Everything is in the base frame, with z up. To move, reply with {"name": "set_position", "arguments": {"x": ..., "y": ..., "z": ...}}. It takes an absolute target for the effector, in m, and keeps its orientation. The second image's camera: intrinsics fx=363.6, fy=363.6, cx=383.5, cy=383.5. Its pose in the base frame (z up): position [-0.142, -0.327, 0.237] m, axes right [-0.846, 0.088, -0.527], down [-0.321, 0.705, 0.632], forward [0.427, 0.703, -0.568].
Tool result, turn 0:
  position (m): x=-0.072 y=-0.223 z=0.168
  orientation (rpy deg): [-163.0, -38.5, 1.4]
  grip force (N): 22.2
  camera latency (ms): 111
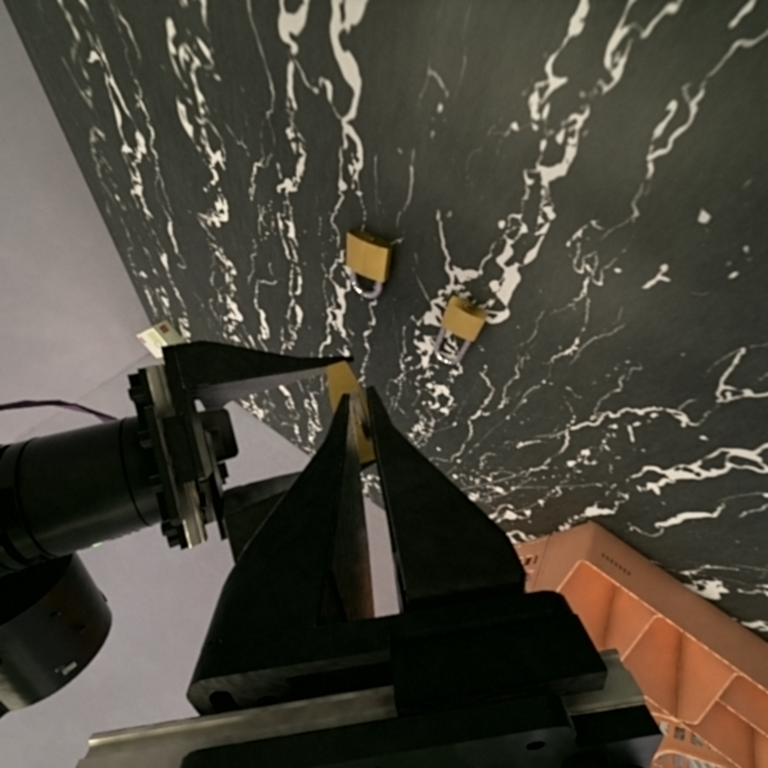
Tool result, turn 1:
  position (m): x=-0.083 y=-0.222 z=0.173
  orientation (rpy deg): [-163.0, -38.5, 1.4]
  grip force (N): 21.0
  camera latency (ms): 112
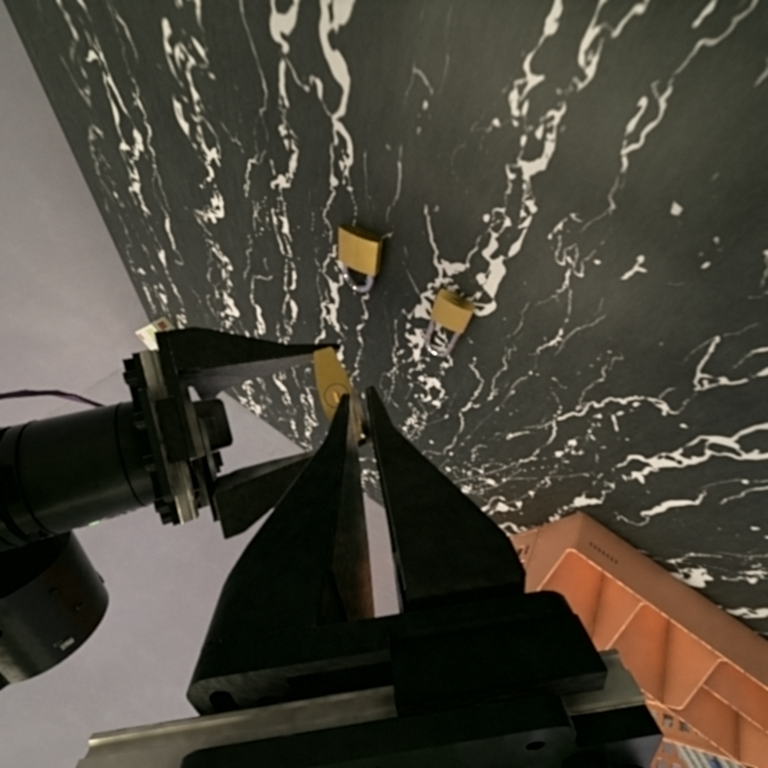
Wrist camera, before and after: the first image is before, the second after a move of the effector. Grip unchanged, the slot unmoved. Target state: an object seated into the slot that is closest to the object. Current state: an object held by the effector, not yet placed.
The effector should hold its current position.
{"name": "set_position", "arguments": {"x": -0.083, "y": -0.222, "z": 0.173}}
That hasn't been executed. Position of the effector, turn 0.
x=-0.072 y=-0.223 z=0.168
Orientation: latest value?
[-163.0, -38.5, 1.4]
